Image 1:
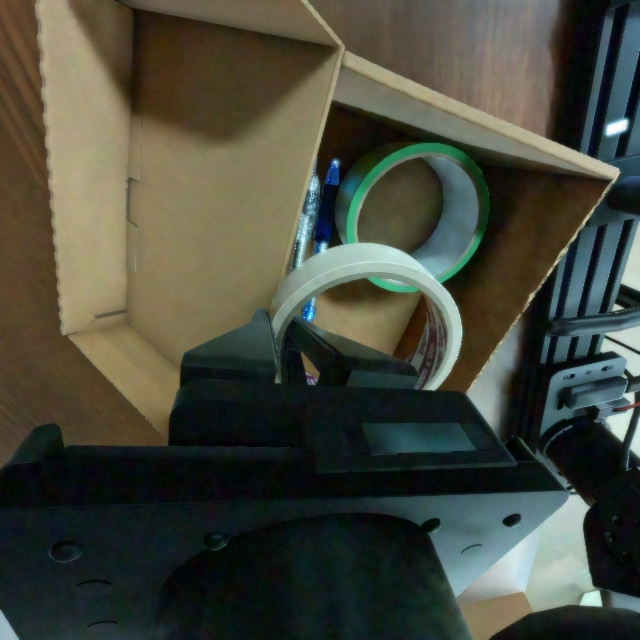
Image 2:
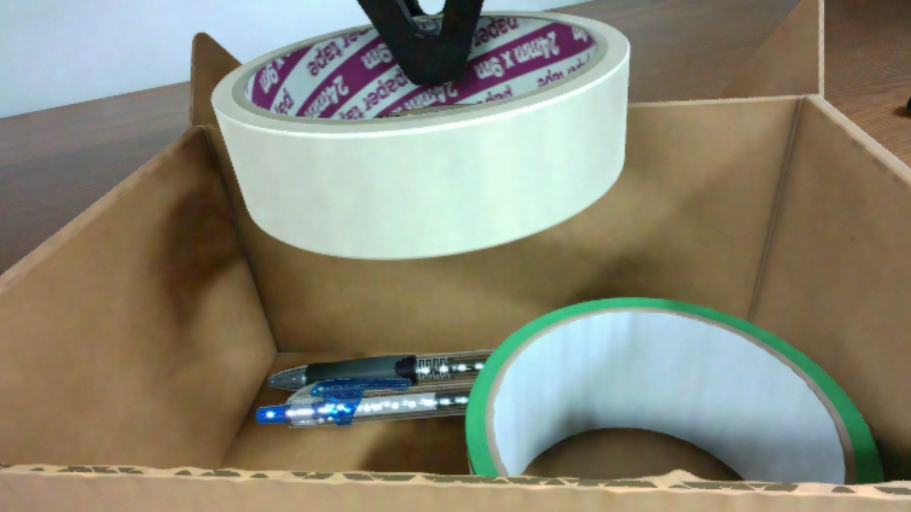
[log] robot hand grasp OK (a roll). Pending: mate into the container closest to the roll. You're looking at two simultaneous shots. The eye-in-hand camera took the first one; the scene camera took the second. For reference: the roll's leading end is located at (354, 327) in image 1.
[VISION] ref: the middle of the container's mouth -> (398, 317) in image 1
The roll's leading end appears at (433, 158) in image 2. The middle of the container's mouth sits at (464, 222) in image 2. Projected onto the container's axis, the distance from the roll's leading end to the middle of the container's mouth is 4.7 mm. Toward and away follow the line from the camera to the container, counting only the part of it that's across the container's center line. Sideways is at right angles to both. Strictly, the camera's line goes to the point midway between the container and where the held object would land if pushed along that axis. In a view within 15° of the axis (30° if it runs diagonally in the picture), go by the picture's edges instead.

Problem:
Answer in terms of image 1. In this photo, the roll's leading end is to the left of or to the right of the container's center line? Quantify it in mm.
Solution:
left, 23.0 mm

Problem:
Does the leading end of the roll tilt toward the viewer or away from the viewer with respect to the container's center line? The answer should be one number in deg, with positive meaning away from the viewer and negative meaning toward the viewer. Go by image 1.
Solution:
0

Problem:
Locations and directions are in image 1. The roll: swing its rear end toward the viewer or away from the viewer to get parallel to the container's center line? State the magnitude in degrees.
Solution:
0°

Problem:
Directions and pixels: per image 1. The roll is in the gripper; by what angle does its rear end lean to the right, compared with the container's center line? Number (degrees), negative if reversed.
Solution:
-1

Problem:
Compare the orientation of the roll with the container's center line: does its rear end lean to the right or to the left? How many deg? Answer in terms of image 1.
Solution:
left, 1°
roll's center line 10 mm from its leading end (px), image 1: (358, 338)
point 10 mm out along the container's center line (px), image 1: (404, 327)
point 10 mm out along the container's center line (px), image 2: (460, 180)
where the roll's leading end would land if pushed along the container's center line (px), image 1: (352, 323)
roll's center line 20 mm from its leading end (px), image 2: (422, 77)
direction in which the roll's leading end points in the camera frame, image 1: [-0.09, -0.51, 0.86]
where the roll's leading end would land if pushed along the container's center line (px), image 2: (435, 176)
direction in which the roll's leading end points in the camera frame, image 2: [0.11, 0.83, 0.54]
